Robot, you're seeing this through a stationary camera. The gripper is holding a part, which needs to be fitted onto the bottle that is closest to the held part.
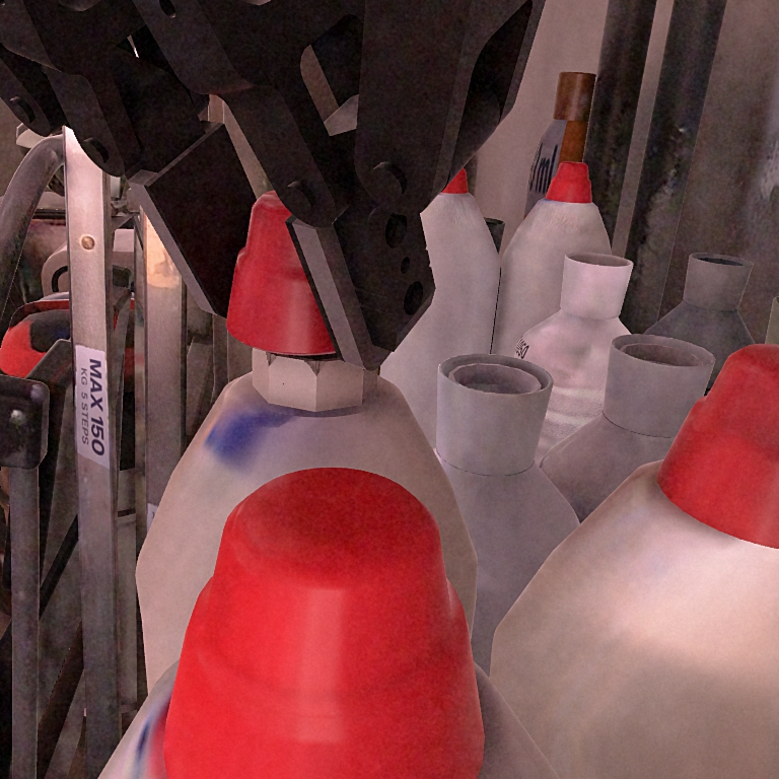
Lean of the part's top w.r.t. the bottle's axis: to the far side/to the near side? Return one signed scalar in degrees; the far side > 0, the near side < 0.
-4
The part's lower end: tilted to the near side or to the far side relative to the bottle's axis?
Far side
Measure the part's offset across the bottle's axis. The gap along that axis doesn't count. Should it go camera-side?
No.
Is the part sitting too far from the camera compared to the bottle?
No
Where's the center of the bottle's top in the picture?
(316, 340)
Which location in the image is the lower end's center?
(307, 324)
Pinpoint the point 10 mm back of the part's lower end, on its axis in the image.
(306, 281)
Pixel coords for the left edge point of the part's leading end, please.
(226, 325)
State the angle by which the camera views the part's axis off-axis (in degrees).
68°
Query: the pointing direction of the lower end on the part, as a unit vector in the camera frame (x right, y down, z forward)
[-0.03, 0.89, 0.45]
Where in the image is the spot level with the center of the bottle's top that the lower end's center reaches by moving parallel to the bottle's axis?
(306, 344)
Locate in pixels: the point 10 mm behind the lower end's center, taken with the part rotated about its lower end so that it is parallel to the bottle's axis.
(308, 280)
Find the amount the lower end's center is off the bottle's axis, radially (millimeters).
4 mm
